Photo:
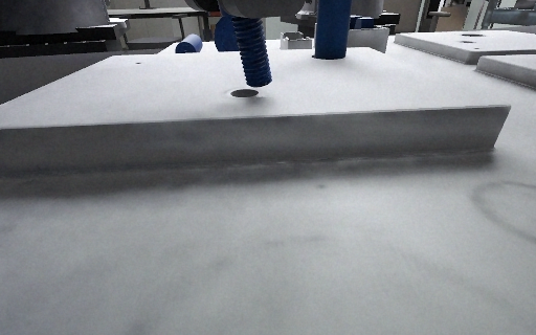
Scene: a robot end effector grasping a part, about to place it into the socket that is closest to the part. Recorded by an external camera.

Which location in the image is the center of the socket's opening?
[244, 92]

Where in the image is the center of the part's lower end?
[259, 82]

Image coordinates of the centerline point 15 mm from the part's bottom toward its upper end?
[248, 30]

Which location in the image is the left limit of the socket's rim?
[230, 93]

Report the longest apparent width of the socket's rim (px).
28 px

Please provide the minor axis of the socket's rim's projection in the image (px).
8 px

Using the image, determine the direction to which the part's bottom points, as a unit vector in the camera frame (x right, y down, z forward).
[0.17, 0.75, 0.64]

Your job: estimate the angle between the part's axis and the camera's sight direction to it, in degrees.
67°

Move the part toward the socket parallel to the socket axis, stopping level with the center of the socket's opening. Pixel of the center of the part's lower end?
[259, 95]

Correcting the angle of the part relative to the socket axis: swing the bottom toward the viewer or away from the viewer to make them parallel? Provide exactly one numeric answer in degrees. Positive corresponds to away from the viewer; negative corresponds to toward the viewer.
-8

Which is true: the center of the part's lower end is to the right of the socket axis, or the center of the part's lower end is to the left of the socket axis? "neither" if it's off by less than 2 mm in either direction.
right

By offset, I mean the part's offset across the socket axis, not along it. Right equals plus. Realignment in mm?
-5.0 mm

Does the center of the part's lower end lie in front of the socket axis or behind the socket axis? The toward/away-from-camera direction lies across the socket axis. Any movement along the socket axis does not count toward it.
in front

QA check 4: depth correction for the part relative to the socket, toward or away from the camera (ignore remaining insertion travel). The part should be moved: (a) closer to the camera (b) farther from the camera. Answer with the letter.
b

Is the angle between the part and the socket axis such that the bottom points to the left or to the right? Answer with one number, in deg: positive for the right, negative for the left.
+9

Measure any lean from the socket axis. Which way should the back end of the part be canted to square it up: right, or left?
It should be canted right.
